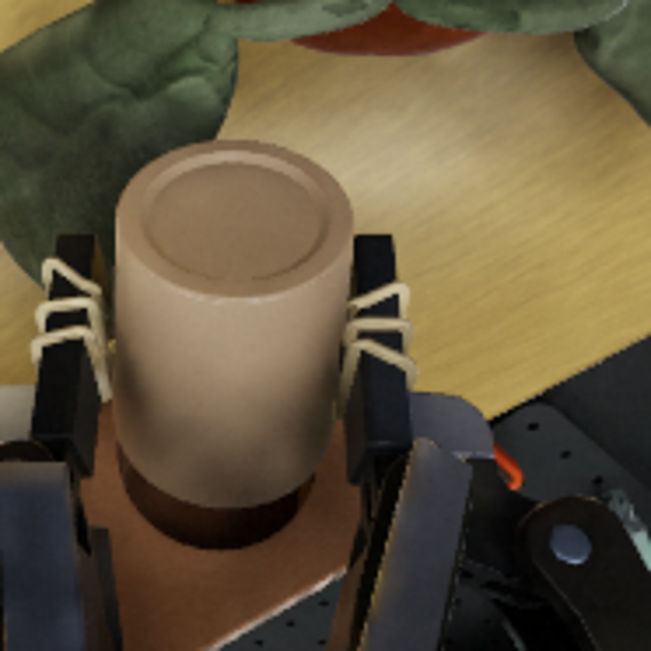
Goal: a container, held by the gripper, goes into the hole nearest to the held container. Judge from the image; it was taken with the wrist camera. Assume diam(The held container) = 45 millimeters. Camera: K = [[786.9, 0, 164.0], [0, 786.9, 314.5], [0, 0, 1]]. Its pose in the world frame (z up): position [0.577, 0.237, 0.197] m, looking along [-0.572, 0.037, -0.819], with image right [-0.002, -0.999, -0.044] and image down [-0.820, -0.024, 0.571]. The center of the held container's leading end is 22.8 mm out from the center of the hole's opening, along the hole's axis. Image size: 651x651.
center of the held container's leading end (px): [223, 407]
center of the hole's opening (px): [216, 447]
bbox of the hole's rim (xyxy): [117, 355, 317, 550]
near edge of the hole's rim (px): [203, 549]
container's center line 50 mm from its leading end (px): [233, 228]
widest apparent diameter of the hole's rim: 201 px
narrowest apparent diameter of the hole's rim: 194 px
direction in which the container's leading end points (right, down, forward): [0.03, 0.64, 0.76]
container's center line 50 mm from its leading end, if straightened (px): [238, 295]
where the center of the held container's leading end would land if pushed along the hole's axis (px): [219, 439]

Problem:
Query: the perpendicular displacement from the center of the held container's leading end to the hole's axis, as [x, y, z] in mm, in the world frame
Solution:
[-0.9, 0.5, 1.6]

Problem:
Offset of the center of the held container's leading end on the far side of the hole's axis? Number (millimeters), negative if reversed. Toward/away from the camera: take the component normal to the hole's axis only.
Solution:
1.9

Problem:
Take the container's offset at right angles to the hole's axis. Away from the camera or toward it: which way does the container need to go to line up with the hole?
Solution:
toward

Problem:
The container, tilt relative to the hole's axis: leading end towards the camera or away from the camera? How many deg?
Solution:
towards, 14°

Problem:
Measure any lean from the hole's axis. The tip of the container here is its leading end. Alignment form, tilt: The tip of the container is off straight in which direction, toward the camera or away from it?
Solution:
The tip is off straight by 14° toward the camera.

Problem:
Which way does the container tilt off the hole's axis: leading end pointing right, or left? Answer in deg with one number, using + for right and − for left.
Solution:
3

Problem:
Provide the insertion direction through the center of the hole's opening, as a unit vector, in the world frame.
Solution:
[-0.87, 0.00, -0.49]
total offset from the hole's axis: 2.0 mm
